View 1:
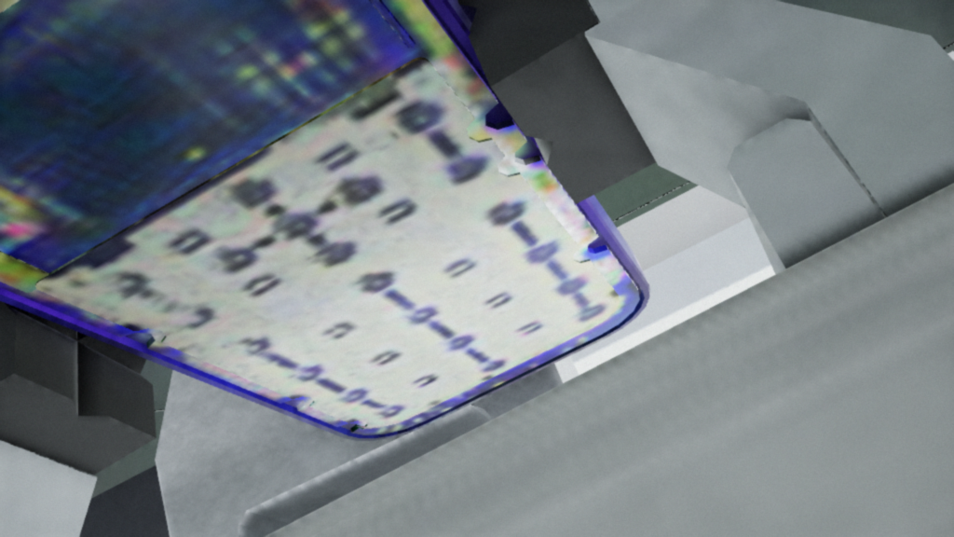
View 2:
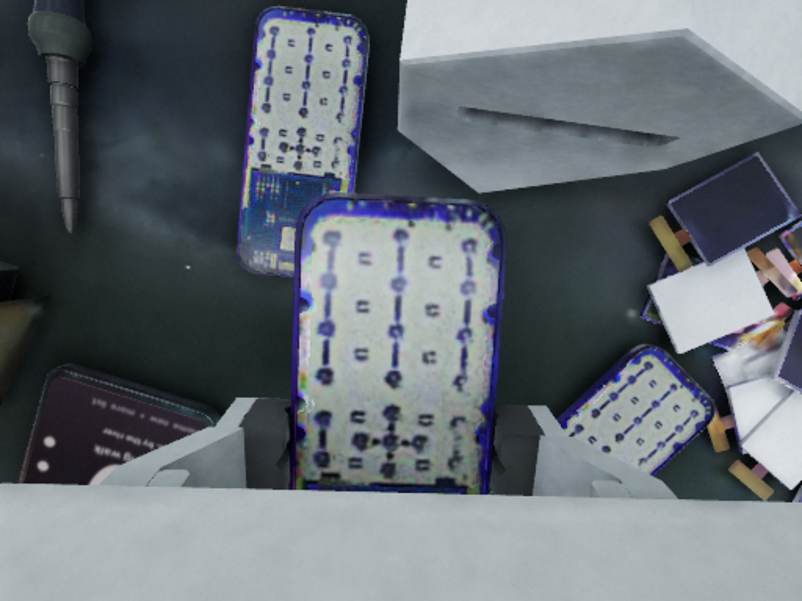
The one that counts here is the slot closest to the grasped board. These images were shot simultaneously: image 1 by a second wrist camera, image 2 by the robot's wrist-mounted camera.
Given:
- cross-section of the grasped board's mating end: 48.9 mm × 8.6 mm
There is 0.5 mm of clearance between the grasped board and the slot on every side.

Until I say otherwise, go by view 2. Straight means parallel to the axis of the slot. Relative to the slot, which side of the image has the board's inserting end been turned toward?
Left

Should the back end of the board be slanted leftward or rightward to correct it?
It should be slanted leftward.

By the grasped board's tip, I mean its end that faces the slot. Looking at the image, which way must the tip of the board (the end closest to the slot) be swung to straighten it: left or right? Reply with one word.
right

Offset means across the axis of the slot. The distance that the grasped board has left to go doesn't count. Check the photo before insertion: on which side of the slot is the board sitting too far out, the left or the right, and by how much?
The left, 34.3 mm

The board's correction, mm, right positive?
34.3 mm

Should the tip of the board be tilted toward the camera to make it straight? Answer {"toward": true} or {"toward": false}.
{"toward": false}

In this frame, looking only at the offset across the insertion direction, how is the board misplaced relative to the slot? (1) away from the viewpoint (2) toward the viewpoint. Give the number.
2

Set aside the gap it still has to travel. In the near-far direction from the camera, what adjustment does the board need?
Move it farther from the camera.
